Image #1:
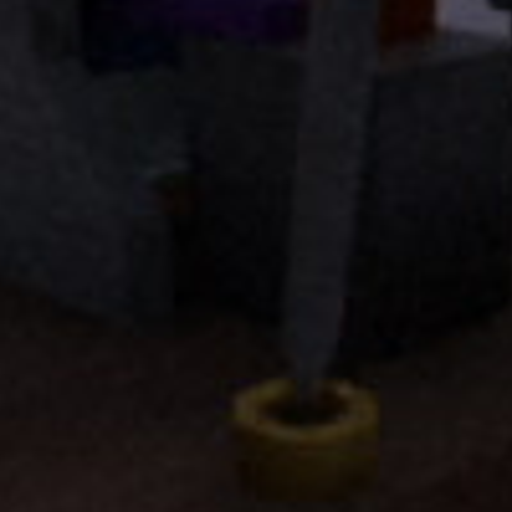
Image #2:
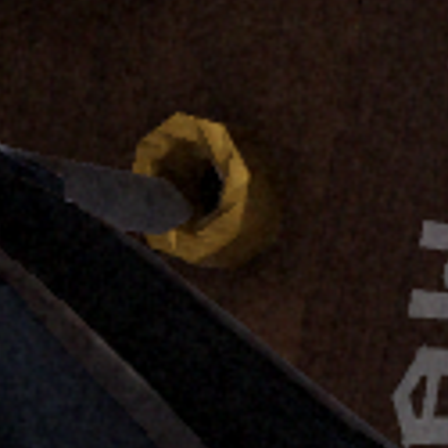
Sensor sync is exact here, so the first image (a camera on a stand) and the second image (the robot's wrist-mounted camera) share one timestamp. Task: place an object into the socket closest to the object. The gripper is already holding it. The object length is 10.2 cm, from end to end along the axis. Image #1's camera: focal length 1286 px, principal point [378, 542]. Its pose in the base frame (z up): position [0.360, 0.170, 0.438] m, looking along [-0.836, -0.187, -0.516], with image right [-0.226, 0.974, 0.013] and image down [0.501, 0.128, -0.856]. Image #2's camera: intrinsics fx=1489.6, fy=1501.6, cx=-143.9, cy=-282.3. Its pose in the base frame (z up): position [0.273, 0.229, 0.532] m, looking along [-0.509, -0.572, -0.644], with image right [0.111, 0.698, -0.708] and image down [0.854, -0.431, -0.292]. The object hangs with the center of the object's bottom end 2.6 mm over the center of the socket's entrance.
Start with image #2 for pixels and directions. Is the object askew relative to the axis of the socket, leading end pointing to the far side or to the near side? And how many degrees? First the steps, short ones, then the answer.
If it were straight, the object would be seen about 34° from end-on
It's seen about 26° from end-on
Its tail end leans 34 - 26 = 8° to the near side, so its leading end points to the far side
Answer: 8° to the far side

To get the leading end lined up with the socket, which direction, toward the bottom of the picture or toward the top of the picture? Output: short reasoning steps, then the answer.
Leading end at [185, 210], socket at [186, 186]
Gap along the axis ≈ 2.6 mm
Pushed straight in, it lands at [197, 212]
Its miss has a component of 24.0 px toward the bottom of the picture
Scale that way ≈ 9.07 px/mm
Offset = 24.0 / 9.07 = 2.6 mm
Answer: Up

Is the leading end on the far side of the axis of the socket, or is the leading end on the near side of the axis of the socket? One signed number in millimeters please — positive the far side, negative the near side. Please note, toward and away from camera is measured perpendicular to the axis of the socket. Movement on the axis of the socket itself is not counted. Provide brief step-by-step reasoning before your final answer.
Image #2: leading end at [185, 210], socket at [186, 186]
Image #1: leading end at [303, 396], socket at [304, 406]
Let g be the gap along the axis, d the offset away from image #2's camera, and s the offset downward in image #2
s ≈ 2.6 mm
In image #2 it looks -0.1 mm out along the axis: 0.55 g + 0.83 d - 0.01 s = -0.1
In image #1 it looks 1.0 mm out along the axis: 0.91 g + 0.26 d - 0.34 s = 1.0
Solving: g = 2.6 mm, d = -1.8 mm
Answer: -1.8

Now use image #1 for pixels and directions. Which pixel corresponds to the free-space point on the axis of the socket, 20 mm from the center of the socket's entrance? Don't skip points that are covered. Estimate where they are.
[301, 229]

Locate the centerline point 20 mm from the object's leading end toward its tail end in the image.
[321, 219]

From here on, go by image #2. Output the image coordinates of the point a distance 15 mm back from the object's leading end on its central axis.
[121, 199]

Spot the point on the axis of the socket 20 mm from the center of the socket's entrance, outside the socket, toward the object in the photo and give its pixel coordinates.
[81, 169]

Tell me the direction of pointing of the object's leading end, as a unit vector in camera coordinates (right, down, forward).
[0.61, 0.31, 0.73]

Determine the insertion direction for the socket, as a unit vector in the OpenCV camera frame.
[0.71, 0.29, 0.64]

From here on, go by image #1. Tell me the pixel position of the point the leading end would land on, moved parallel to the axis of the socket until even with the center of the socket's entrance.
[303, 418]

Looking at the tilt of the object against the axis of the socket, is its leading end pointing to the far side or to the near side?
Far side

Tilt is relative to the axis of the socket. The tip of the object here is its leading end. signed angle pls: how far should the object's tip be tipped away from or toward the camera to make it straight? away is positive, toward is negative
-4°
